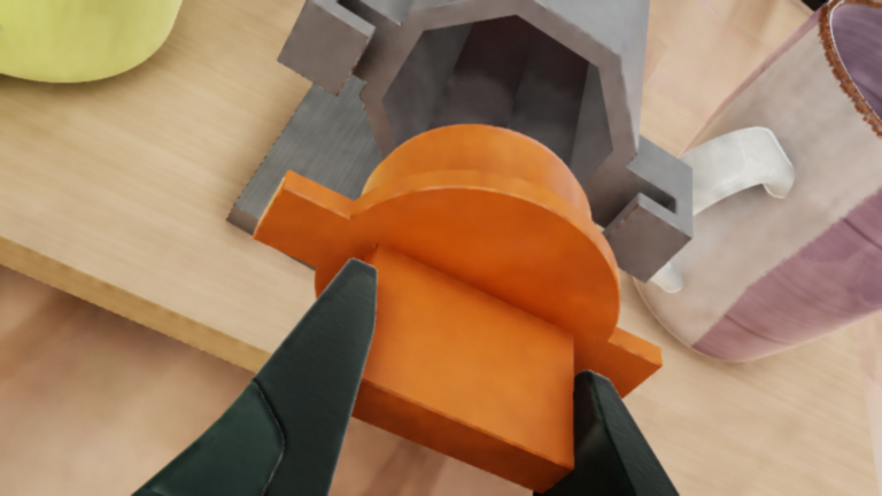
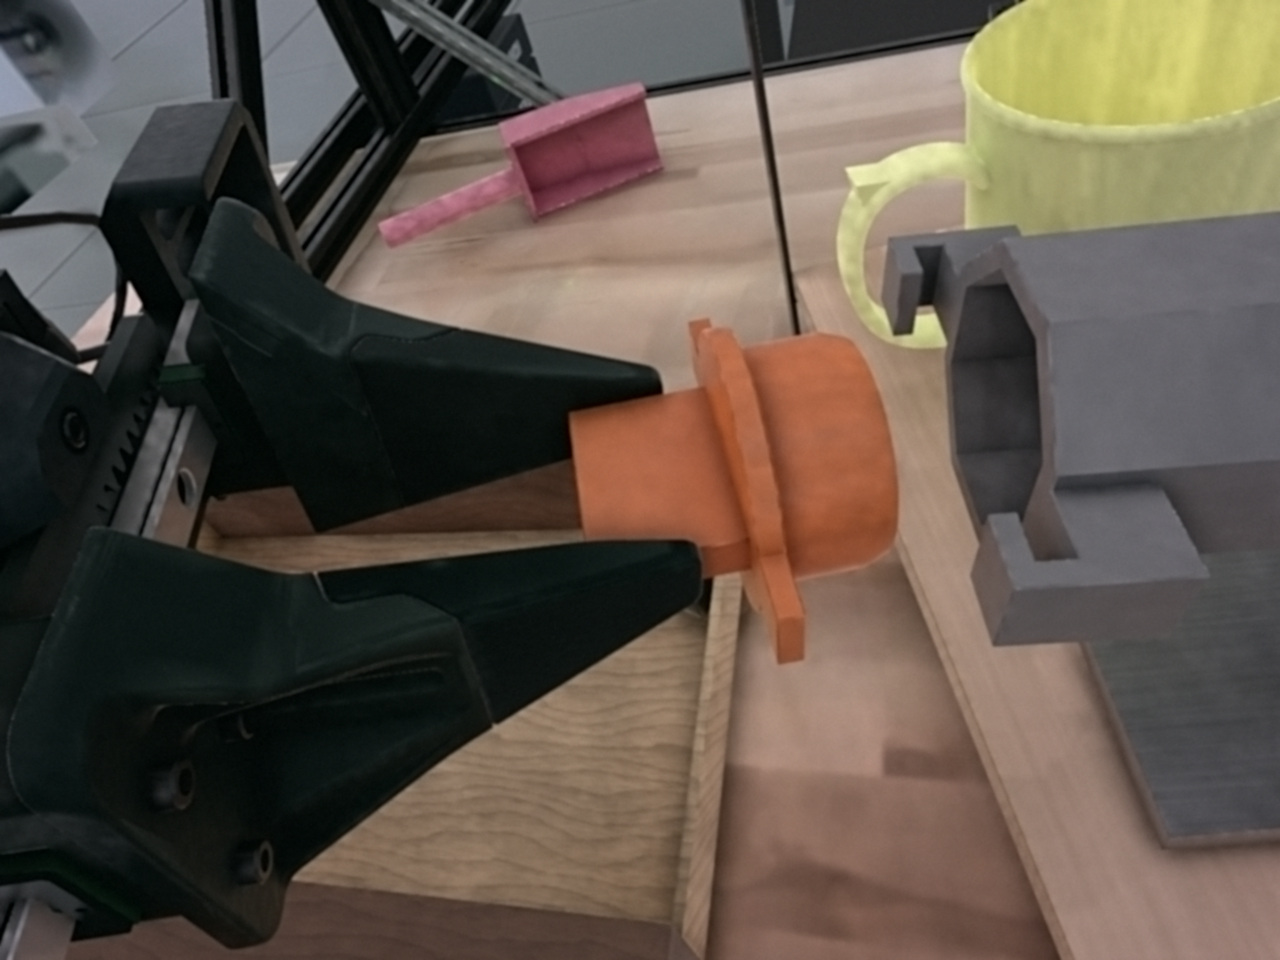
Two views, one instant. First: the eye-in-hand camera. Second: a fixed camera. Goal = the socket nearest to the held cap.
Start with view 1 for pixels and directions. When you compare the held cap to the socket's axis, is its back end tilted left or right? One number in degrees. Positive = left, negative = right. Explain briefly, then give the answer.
Leading end at (475, 210)
30 mm back along its center line: (460, 345)
If it were straight, that would be at (438, 330)
The difference has a component of 26.6 px right
At about 6.98 px/mm, that's 26.6 / 6.98 = 3.8 mm
Its back end leans asin(3.8 / 30) = 7° that way, so its leading end points left
Final answer: -7
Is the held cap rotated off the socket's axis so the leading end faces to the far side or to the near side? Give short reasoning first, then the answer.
If it were straight, the held cap would be seen about 37° from end-on
It's seen about 41° from end-on
Its back end leans 41 - 37 = 4° to the far side, so its leading end points to the near side
Final answer: Near side
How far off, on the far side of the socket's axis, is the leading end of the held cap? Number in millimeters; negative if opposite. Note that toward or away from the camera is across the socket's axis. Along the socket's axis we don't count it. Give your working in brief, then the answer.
View 1: leading end at (475, 210), socket at (495, 125)
View 2: leading end at (860, 445), socket at (990, 406)
Let g be the gap along the axis, d the offset away from view 1's camera, and s the offset to the right in view 1
s ≈ 1.2 mm
In view 1 it looks 14.5 mm out along the axis: 0.52 g + 0.85 d - 0.01 s = 14.5
In view 2 it looks 19.7 mm out along the axis: 0.95 g + 0.15 d - 0.27 s = 19.7
Solving: g = 20.3 mm, d = 4.6 mm
Final answer: 4.6
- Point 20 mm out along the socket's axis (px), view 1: (476, 185)
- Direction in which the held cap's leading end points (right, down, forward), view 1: [0.10, -0.68, 0.73]
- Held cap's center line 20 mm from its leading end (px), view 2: (739, 469)
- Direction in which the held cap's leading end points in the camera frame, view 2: [0.98, -0.19, 0.00]
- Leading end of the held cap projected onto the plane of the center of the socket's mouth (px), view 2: (989, 435)
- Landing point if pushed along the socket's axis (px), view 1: (495, 147)
